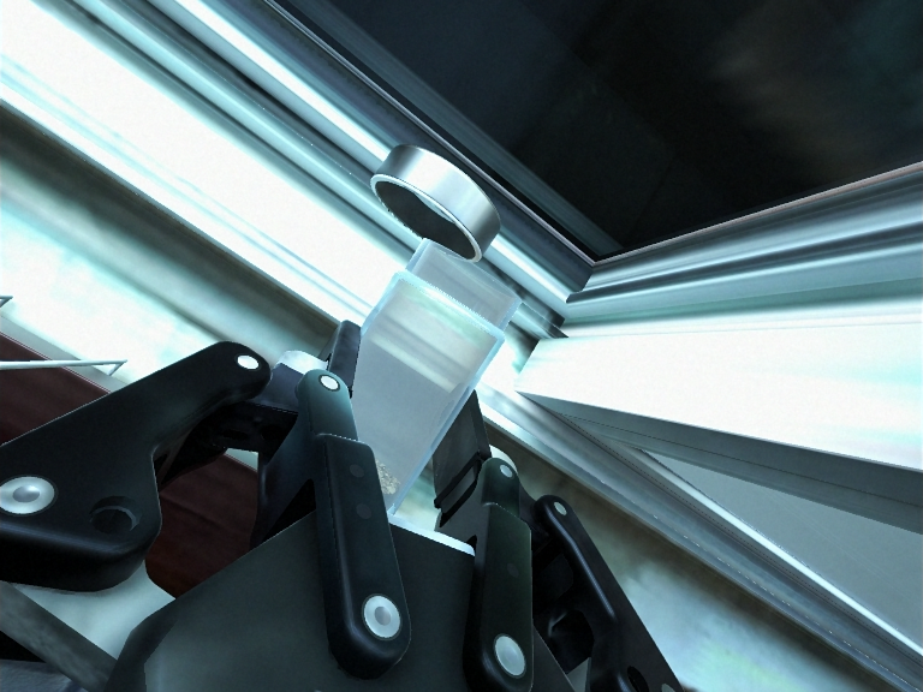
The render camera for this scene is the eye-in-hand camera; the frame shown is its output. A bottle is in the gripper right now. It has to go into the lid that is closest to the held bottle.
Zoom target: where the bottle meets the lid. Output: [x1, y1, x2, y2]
[280, 40, 710, 470]
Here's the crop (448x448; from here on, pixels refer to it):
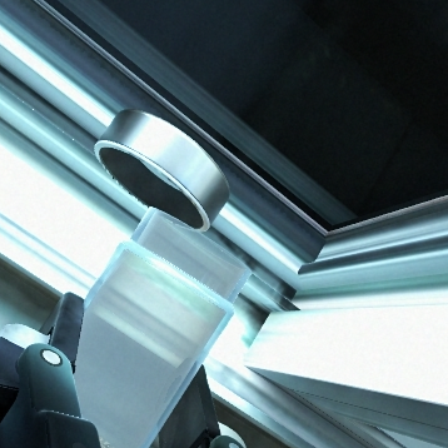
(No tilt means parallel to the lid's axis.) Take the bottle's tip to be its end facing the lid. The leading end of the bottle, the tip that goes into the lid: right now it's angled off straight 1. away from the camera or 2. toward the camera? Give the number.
2
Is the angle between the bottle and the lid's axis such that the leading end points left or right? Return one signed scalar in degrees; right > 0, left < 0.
-3
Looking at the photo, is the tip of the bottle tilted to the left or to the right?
To the left.
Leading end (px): [201, 240]
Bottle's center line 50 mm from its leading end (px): [118, 372]
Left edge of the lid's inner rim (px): [98, 152]
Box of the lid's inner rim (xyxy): [98, 146, 203, 228]
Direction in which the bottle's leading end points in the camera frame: [0.53, -0.85, -0.04]
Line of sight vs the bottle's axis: 84 degrees
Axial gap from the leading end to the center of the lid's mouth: 5 mm
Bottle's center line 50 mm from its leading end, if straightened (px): [112, 372]
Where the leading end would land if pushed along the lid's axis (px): [209, 227]
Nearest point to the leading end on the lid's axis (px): [142, 203]
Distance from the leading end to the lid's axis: 22 mm
